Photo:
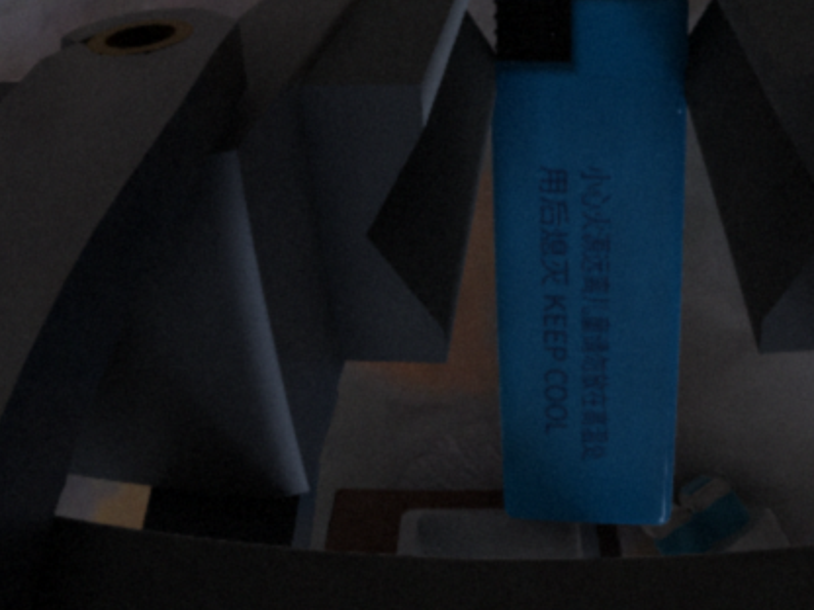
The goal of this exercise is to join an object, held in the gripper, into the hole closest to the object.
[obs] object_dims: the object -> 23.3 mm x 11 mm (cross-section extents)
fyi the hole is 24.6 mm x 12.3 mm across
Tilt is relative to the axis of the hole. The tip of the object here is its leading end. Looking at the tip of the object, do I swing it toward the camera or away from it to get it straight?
Away
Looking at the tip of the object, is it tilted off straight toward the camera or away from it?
Toward
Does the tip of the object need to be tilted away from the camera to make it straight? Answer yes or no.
yes
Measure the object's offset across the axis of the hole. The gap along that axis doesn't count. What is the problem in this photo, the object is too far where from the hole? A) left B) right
B
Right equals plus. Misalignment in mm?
13 mm
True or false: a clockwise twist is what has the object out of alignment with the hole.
True
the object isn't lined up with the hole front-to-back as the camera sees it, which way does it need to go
back, away from the camera
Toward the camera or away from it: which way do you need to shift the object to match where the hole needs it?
Away
